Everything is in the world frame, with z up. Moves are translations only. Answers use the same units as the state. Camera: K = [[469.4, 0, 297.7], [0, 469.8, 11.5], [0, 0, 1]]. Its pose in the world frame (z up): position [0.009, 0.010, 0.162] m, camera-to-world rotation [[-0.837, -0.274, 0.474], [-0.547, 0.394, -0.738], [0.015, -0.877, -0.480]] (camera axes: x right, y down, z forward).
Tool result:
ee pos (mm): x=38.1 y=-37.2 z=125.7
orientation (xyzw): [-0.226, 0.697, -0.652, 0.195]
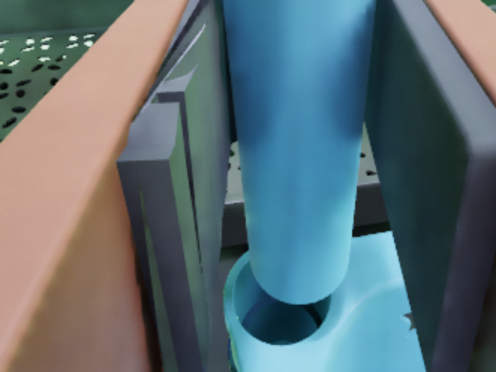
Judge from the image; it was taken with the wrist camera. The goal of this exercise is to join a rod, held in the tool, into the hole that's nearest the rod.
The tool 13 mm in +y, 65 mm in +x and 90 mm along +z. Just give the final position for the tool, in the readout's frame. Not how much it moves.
x=103.1 y=-24.2 z=215.7
